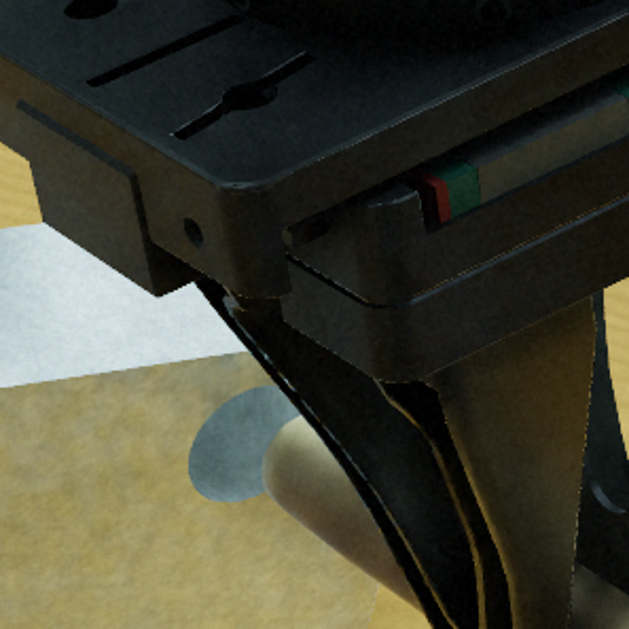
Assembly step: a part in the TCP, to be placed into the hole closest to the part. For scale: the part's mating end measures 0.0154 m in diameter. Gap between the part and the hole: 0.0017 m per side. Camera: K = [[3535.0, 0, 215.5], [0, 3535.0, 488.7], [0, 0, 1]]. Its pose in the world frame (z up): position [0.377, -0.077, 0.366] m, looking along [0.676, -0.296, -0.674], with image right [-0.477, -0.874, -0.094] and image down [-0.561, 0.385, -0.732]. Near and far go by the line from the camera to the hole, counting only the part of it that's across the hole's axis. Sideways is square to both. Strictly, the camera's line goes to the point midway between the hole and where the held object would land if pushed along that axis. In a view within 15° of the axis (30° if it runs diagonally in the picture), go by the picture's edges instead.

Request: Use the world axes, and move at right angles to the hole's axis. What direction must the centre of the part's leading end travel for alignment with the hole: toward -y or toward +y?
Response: +y

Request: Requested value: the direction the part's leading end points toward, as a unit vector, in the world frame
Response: [0.98, 0.11, -0.18]

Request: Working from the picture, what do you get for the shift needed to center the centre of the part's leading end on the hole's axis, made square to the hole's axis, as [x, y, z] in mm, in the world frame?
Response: [0.0, 4.1, 0.1]

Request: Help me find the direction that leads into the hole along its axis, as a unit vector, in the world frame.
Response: [1.00, 0.00, 0.00]

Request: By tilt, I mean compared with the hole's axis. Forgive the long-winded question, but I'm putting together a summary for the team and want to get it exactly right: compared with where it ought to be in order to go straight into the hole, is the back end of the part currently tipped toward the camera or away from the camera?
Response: Toward

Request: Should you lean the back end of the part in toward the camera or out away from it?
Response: away

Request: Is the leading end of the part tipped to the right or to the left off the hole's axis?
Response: Left

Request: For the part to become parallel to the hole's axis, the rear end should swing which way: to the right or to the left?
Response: Left
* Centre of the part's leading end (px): (295, 454)
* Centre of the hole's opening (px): (250, 444)
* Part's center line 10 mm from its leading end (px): (338, 483)
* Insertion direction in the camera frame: [-0.48, -0.56, 0.68]
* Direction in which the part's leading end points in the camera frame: [-0.54, -0.38, 0.75]
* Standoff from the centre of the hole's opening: 5.2 mm
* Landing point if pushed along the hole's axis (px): (276, 433)
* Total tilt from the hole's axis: 12 deg
